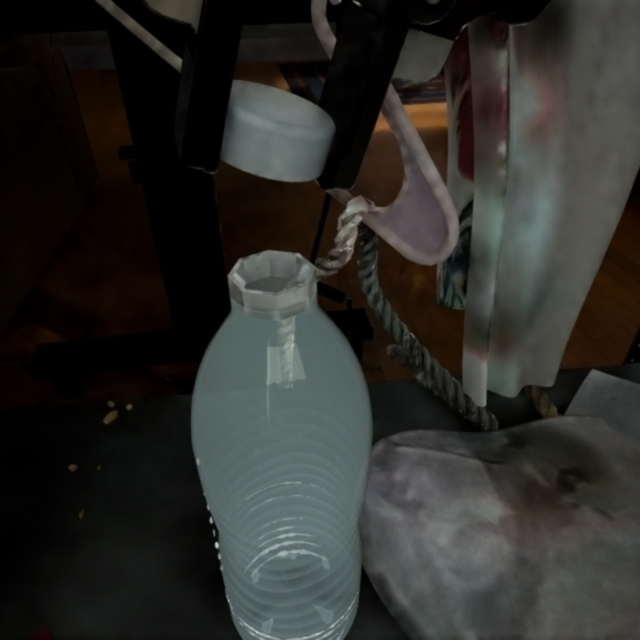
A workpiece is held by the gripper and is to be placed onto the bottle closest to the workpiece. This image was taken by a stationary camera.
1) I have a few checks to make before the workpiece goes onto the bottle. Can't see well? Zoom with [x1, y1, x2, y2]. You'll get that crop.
[80, 40, 380, 340]
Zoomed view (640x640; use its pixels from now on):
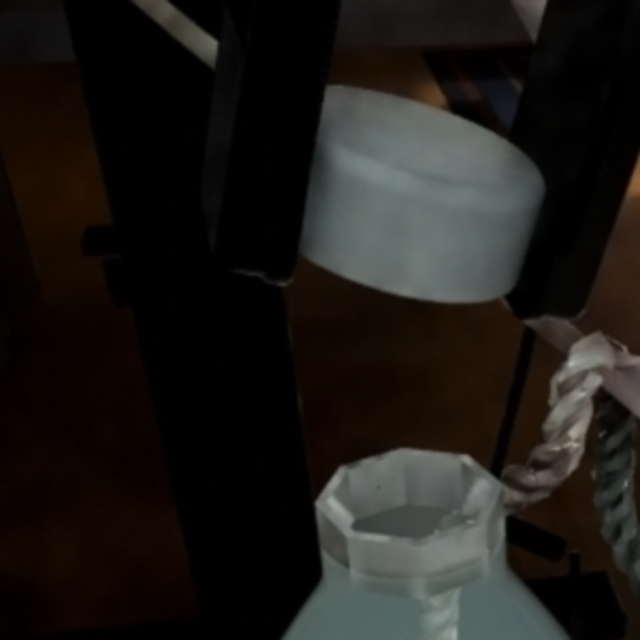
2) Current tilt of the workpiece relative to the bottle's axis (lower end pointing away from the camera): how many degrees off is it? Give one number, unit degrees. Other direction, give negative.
3
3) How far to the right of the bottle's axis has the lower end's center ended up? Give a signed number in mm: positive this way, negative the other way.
0.3
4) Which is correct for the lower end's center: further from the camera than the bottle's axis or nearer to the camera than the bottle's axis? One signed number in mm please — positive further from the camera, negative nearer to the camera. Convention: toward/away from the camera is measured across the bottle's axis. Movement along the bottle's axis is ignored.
-0.3
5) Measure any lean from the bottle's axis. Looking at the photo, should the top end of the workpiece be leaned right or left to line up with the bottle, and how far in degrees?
Left, 18°
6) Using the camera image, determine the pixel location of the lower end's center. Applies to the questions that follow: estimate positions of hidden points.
(392, 241)
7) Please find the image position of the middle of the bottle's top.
(409, 493)
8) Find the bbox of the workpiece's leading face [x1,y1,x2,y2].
[260, 184, 517, 305]
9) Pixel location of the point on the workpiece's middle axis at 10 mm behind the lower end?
(414, 153)
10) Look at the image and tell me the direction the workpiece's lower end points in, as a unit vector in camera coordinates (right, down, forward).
[-0.30, 0.76, 0.58]
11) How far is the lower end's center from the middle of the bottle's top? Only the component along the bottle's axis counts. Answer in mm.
33.3 mm
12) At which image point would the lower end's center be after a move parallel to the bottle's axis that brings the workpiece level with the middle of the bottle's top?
(412, 494)
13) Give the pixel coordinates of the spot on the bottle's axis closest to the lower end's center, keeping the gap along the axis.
(389, 240)
